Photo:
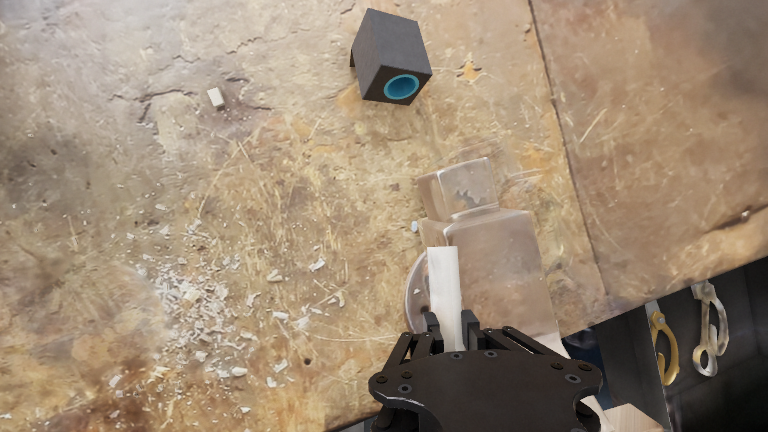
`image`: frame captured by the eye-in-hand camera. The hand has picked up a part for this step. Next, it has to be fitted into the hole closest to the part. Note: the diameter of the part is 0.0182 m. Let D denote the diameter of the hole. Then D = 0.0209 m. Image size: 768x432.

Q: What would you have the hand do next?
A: Tilt the part's rear end 10° to the right and 12° toward the viewer, pivoting on its leading end. Then guide it straight in.
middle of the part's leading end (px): (441,246)
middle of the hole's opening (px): (401,87)
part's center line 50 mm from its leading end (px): (447,328)
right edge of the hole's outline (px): (415,83)
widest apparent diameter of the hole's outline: 29 px
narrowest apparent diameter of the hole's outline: 19 px
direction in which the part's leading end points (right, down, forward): [-0.05, -1.00, 0.06]
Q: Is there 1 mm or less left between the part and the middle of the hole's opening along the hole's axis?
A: no
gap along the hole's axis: 119 mm
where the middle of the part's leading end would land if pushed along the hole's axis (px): (401,87)
